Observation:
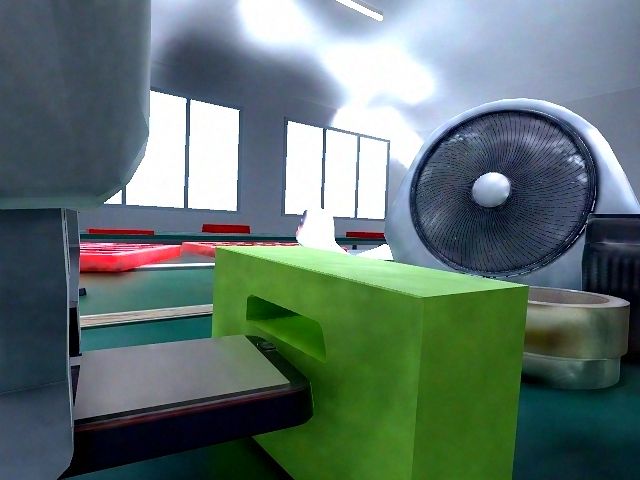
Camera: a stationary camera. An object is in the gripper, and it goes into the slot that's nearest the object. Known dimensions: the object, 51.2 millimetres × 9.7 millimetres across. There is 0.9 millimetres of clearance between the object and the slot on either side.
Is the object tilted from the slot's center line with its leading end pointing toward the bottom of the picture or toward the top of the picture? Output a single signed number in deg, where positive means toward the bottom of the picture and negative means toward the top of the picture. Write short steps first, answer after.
Leading end at (286,369)
50 mm back along its center line: (109,396)
If it were straight, that would be at (112,404)
The difference has a component of 7.2 px toward the top of the picture
At about 4.15 px/mm, that's 7.2 / 4.15 = 1.7 mm
Its tail end leans asin(1.7 / 50) = 2° that way, so its leading end points toward the bottom of the picture
So: 2
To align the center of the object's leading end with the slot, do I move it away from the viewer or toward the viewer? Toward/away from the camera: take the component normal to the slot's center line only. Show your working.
Leading end at (286,369), slot at (281,323)
Gap along the axis ≈ 4.5 mm
Pushed straight in, it lands at (298,366)
Its miss has a component of 11.0 px toward the viewer
Scale that way ≈ 1.57 px/mm
Offset = 11.0 / 1.57 = 7.0 mm
So: Away
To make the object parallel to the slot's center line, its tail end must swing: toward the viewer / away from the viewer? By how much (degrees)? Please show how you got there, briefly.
If it were straight, the object would be seen about 59° from end-on
It's seen about 68° from end-on
Its tail end leans 68 - 59 = 9° away from the viewer, so its leading end points toward the viewer
So: 9° toward
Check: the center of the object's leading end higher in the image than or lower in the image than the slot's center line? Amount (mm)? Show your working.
Leading end at (286,369), slot at (281,323)
Gap along the axis ≈ 4.5 mm
Pushed straight in, it lands at (298,366)
Its miss has a component of 45.4 px toward the bottom of the picture
Scale that way ≈ 3.08 px/mm
Offset = 45.4 / 3.08 = 14.7 mm
So: 14.7 mm lower
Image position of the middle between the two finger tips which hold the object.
(37,406)
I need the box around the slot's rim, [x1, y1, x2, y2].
[246, 294, 326, 361]
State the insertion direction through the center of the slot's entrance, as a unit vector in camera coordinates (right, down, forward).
[0.80, 0.01, 0.59]
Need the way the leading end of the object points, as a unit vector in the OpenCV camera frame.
[0.89, 0.00, 0.46]
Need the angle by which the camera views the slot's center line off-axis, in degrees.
59
